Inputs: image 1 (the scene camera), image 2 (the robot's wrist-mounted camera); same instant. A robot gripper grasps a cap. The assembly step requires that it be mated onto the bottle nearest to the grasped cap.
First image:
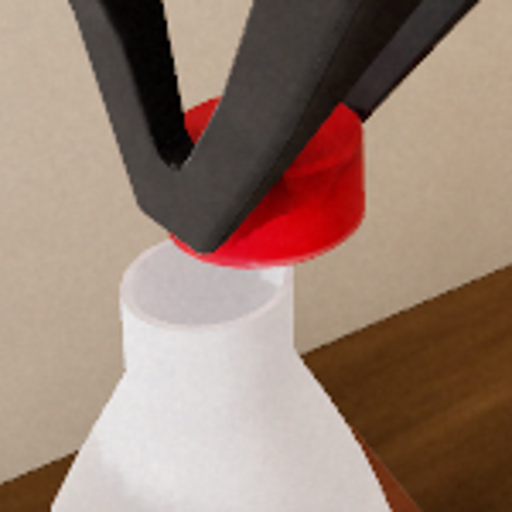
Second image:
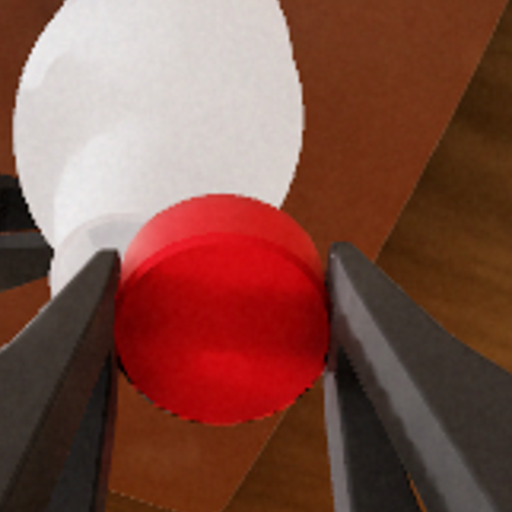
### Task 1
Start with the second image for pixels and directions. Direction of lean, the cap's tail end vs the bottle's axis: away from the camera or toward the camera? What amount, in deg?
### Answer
toward, 1 degree
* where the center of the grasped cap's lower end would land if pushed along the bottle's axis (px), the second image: [220, 279]
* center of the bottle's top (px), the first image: [209, 275]
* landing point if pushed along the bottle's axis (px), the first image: [268, 227]
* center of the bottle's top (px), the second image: [127, 284]
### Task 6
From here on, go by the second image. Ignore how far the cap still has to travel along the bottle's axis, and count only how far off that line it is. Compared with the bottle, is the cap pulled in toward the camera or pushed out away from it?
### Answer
Pulled in
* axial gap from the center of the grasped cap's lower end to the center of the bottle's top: 2.7 mm
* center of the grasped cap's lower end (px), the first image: [267, 212]
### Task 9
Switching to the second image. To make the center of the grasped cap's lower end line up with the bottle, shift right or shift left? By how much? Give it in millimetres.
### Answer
left, 14.3 mm
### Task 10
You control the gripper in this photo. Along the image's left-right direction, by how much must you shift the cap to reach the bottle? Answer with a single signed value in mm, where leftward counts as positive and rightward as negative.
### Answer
+14.3 mm
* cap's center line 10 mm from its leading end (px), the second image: [222, 319]
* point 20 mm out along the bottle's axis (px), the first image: [204, 156]
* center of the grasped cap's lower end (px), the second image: [221, 288]
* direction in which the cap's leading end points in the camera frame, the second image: [-0.01, -0.18, 0.98]
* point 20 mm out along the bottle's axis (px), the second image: [114, 353]
